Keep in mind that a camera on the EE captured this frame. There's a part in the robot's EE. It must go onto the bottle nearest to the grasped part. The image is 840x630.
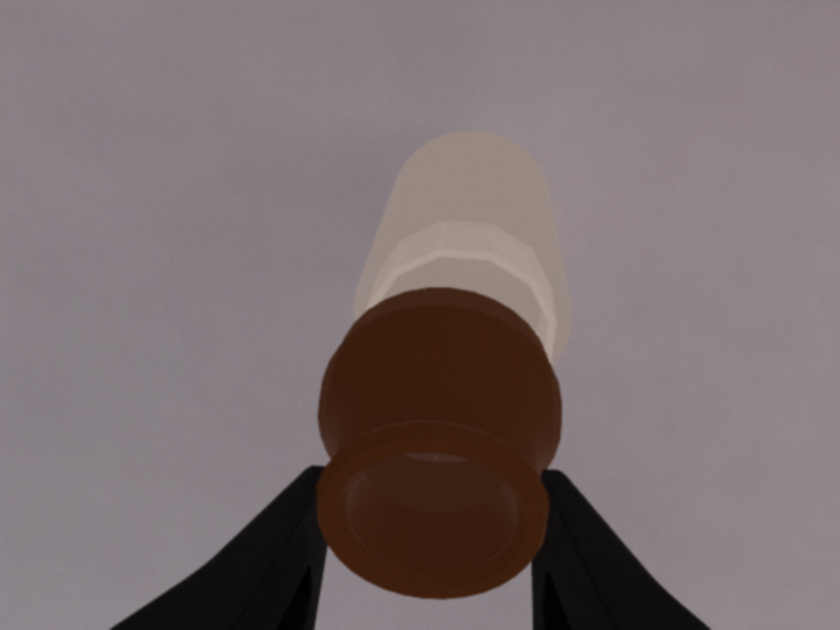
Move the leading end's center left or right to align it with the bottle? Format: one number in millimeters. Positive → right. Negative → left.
2

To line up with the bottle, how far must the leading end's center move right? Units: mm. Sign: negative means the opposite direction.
2

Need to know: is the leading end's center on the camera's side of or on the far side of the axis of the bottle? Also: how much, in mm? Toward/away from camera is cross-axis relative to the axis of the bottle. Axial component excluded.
7 mm to the far side

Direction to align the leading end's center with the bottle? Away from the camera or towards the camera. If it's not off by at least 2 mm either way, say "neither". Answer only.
Towards

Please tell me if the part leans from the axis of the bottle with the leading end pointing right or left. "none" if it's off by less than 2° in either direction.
none

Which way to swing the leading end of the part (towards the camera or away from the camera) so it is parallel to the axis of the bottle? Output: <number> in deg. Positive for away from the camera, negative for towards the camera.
1

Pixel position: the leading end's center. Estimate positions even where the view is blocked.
(442, 381)

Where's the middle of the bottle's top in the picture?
(459, 336)

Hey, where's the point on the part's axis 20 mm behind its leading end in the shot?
(435, 457)

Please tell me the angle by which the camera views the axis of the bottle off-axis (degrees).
31

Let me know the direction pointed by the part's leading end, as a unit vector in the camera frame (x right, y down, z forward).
[0.08, -0.51, 0.86]

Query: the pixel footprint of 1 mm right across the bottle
5.5

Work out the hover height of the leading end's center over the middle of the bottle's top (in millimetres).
5

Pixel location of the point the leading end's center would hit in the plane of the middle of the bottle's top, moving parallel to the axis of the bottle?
(443, 366)
